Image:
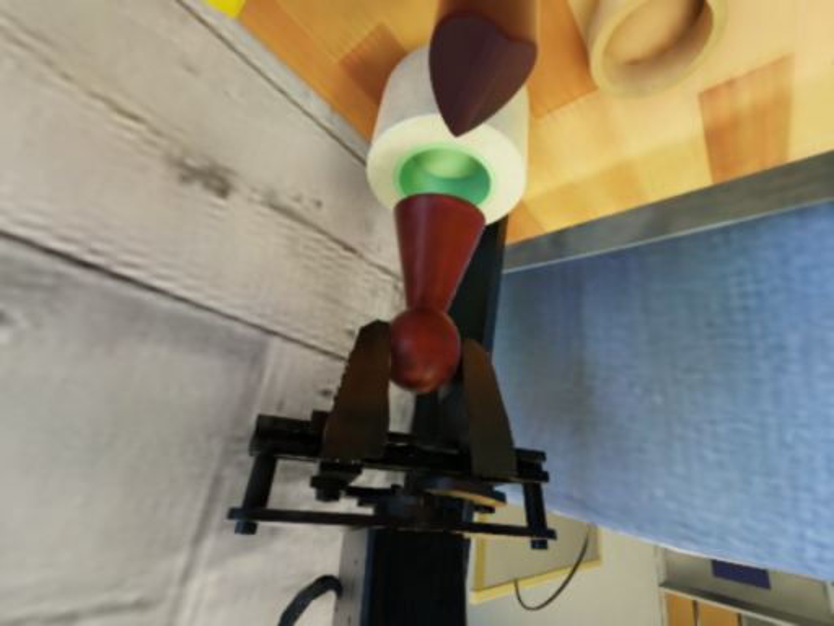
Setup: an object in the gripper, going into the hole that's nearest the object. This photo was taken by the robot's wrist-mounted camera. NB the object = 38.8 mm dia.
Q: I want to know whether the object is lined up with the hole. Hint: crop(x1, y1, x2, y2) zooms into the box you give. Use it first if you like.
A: crop(170, 50, 630, 510)
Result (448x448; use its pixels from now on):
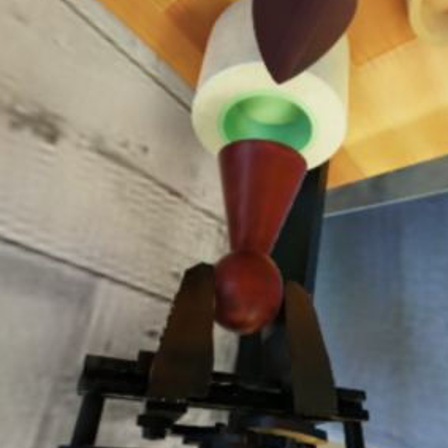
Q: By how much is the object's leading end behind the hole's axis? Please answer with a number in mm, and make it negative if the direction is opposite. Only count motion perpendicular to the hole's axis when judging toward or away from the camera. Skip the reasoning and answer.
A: -4.3
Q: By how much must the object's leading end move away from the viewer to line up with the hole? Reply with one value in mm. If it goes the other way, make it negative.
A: 4.3
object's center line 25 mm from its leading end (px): (254, 217)
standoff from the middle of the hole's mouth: 21.2 mm
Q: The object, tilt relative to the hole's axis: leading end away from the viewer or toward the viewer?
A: toward
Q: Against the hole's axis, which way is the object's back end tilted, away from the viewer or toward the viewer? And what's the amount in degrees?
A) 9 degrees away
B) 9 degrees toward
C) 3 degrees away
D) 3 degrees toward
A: A
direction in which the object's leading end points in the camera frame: [0.14, -0.97, 0.22]
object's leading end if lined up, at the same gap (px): (261, 168)
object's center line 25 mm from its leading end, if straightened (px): (255, 213)
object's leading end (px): (262, 162)
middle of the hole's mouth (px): (267, 130)
